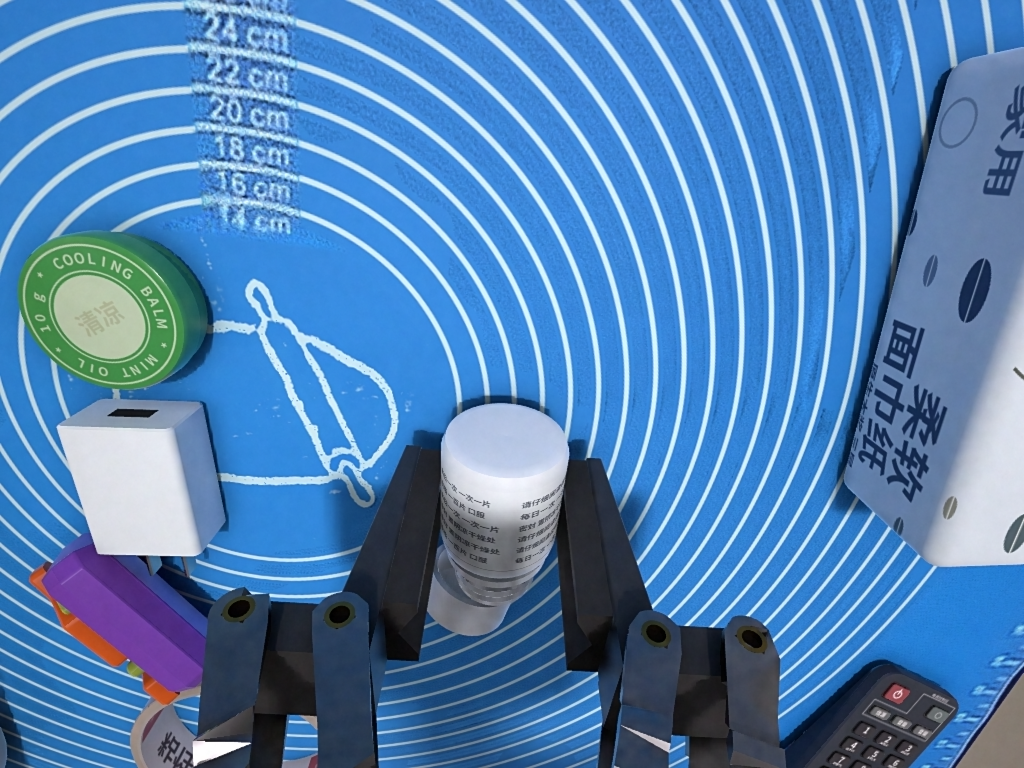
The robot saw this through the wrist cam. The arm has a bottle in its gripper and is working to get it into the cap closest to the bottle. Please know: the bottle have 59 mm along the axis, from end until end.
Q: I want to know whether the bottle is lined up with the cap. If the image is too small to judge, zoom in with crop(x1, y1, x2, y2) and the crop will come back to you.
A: crop(360, 350, 670, 660)
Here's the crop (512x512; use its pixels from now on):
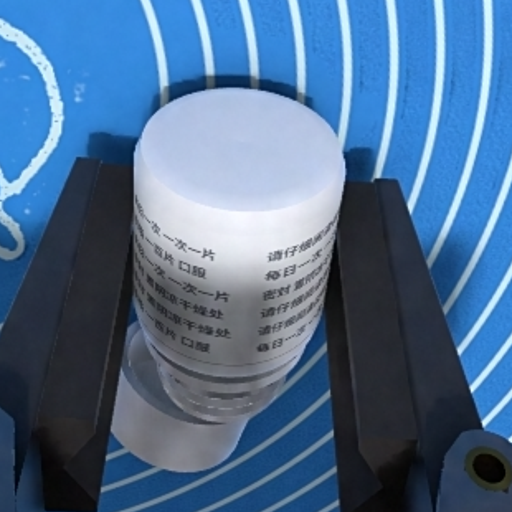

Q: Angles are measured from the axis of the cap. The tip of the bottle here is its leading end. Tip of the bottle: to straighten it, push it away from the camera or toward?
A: Toward

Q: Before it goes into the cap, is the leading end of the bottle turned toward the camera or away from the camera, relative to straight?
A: away

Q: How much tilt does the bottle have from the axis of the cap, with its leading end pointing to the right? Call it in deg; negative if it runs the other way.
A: 12

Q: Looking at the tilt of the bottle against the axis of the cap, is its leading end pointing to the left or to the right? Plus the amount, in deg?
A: right, 12 degrees

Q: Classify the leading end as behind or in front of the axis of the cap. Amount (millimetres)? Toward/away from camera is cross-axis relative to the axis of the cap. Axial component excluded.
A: in front, 5.8 mm

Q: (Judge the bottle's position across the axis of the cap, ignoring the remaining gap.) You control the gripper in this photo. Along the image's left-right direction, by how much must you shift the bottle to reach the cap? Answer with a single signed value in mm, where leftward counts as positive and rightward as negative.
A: +6.3 mm

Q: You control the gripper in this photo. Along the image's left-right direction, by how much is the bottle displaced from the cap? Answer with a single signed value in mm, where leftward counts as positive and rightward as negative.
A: -6.3 mm
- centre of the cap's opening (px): x=191, y=363
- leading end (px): x=221, y=369
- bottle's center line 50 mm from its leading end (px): x=238, y=179
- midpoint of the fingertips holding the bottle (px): x=234, y=216
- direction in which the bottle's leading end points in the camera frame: [-0.08, 0.85, 0.52]
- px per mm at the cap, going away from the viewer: 3.2
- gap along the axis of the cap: 6.7 mm
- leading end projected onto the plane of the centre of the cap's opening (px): x=211, y=393
